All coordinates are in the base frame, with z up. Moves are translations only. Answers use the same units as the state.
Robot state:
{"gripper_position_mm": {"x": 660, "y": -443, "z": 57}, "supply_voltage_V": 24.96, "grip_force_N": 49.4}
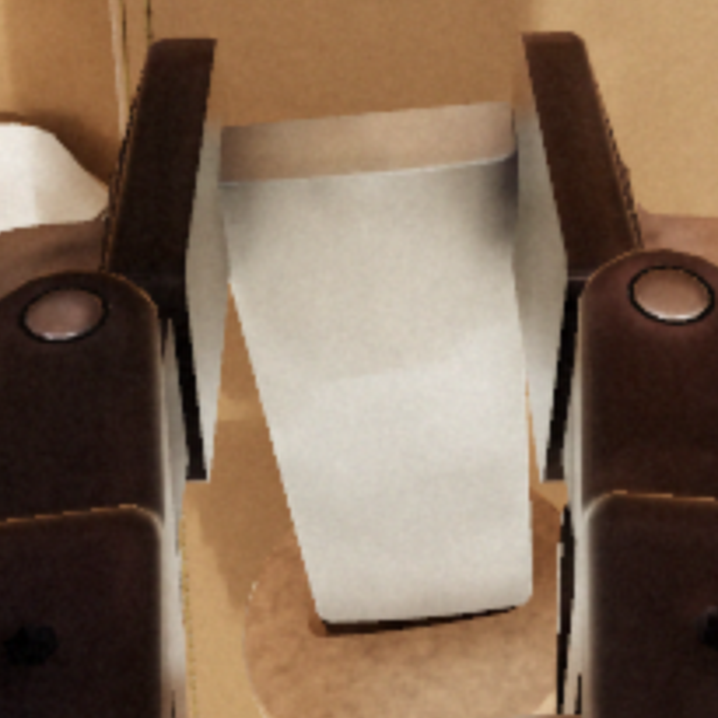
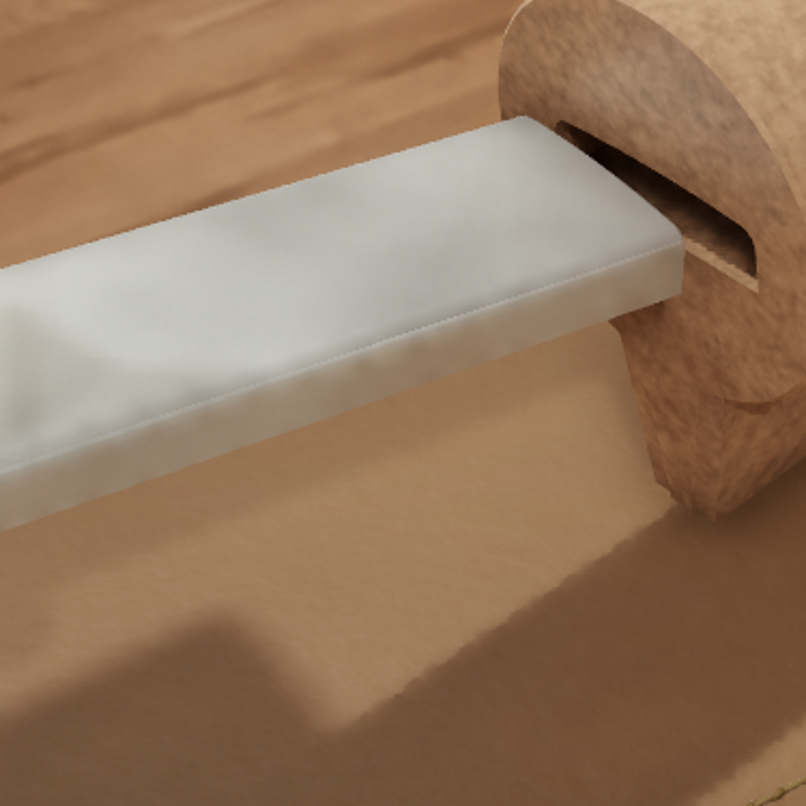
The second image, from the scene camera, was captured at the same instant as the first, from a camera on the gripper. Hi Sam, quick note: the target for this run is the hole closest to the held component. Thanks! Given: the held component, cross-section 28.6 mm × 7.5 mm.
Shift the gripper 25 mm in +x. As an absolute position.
{"x": 685, "y": -443, "z": 57}
